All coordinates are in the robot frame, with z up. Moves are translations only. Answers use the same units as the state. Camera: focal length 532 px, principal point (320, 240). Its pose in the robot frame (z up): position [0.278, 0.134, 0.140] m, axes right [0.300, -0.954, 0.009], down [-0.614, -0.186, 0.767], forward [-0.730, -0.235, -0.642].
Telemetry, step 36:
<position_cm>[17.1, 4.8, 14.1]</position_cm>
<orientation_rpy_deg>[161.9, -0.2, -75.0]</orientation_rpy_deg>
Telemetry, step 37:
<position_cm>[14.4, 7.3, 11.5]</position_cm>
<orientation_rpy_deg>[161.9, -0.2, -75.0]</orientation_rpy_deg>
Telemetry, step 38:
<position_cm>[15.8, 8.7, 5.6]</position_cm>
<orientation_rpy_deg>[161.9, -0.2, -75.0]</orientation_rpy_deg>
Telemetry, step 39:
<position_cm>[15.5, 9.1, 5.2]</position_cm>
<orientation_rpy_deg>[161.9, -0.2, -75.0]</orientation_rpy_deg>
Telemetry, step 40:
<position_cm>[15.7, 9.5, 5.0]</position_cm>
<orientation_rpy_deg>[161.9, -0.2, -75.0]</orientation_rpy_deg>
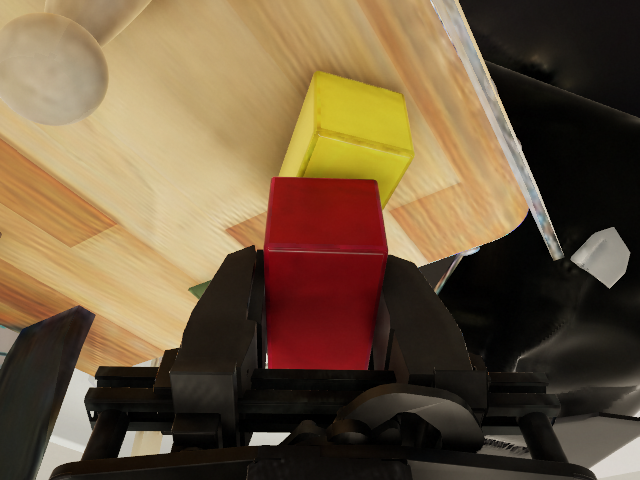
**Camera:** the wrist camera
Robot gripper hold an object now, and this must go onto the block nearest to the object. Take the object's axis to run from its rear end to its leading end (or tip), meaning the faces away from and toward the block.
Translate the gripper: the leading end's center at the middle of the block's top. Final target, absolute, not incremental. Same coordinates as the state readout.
[16.8, 9.4, 4.3]
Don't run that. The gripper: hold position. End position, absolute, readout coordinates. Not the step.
[15.7, 9.5, 5.0]
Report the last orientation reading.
[161.9, -0.2, -75.0]
